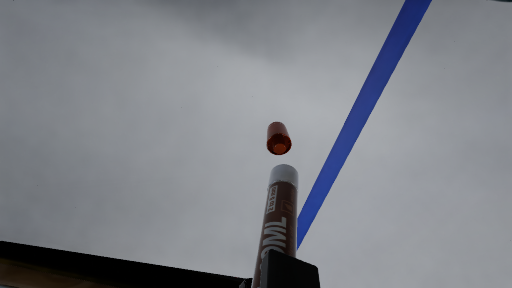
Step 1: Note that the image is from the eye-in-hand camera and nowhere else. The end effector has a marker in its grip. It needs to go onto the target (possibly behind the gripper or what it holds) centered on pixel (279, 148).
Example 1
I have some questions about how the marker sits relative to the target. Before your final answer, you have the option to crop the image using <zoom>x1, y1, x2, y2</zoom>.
<zoom>230, 120, 330, 220</zoom>
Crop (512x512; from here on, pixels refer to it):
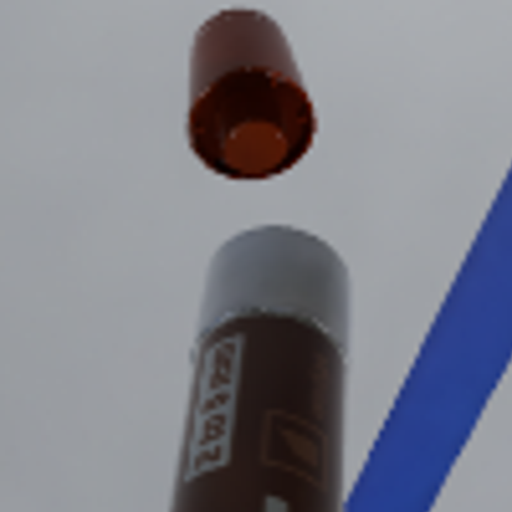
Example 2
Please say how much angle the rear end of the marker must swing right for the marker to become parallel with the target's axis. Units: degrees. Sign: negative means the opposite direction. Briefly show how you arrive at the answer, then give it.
Leading end at (277, 286)
30 mm back along its center line: (261, 455)
If it were straight, that would be at (306, 464)
The difference has a component of 42.8 px left
At about 9.72 px/mm, that's 42.8 / 9.72 = 4.4 mm
Its rear end leans asin(4.4 / 30) = 8° that way, so its leading end points right
So: 8
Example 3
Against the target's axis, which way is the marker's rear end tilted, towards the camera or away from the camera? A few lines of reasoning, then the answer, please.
If it were straight, the marker would be seen about 38° from end-on
It's seen about 35° from end-on
Its rear end leans 38 - 35 = 3° towards the camera, so its leading end points away from the camera
So: Towards
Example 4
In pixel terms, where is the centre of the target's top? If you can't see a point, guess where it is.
(254, 148)
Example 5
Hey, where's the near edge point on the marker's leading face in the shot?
(268, 224)
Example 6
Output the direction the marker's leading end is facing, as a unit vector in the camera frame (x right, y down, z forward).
[0.14, -0.49, 0.86]
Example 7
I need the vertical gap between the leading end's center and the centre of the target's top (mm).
31.2 mm
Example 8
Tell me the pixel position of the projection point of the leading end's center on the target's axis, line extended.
(277, 286)
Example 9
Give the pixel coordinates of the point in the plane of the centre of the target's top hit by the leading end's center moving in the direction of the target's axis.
(255, 147)
